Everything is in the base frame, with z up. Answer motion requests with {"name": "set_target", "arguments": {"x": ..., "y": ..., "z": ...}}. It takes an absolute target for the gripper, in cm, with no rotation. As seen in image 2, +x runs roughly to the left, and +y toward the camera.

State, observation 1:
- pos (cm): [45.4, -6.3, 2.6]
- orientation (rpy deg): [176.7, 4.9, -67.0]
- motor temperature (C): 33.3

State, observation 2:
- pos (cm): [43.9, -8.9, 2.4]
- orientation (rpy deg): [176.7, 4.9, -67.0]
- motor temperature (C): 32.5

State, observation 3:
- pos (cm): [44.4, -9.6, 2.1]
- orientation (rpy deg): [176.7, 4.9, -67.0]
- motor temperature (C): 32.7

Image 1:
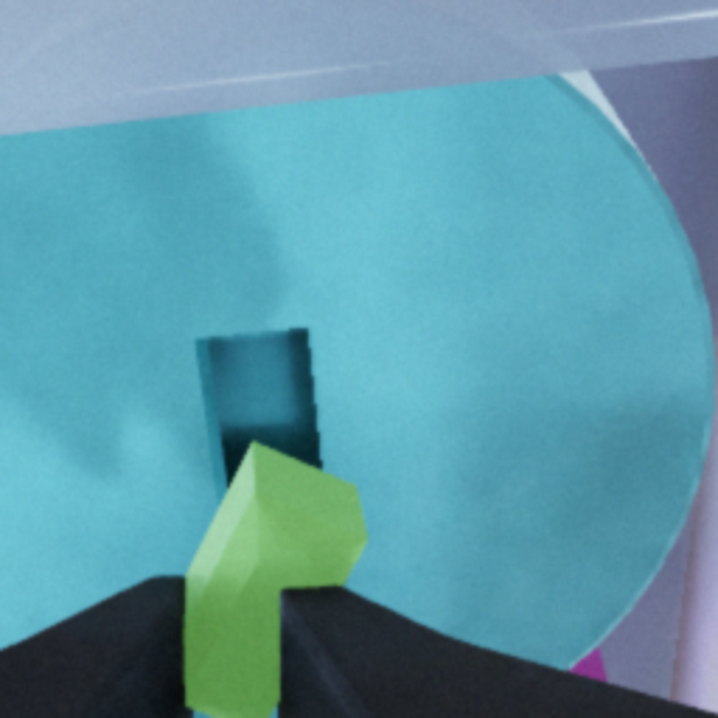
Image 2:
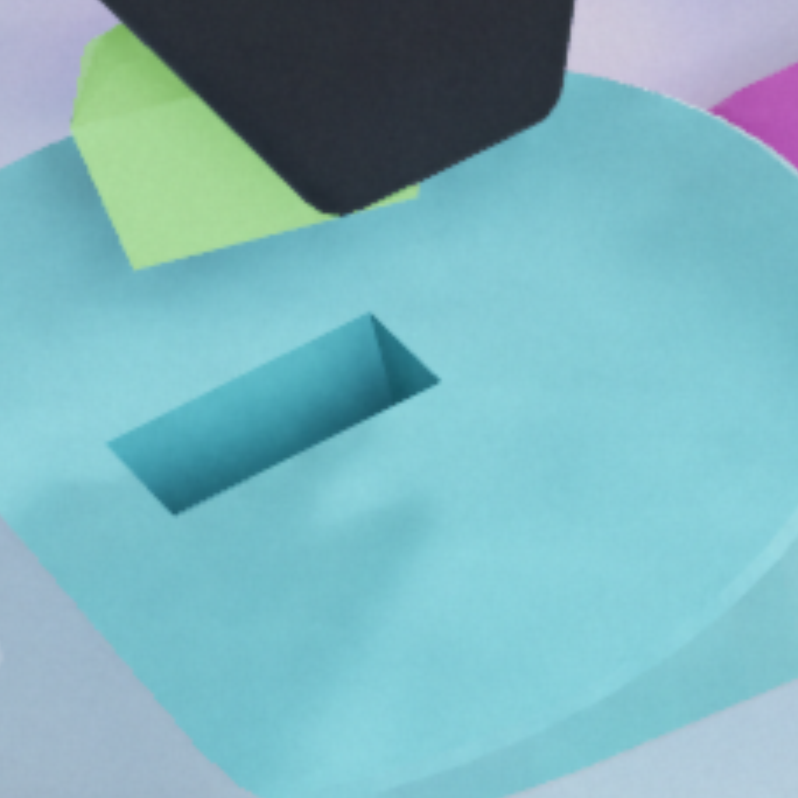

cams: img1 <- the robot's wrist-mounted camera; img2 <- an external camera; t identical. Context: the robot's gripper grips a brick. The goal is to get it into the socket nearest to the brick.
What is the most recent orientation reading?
[176.7, 4.9, -67.0]

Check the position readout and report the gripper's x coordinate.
44.4

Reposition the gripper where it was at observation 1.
{"name": "set_target", "arguments": {"x": 45.4, "y": -6.3, "z": 2.6}}

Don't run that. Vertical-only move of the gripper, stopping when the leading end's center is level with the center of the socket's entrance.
{"name": "set_target", "arguments": {"x": 44.4, "y": -9.6, "z": 0.8}}
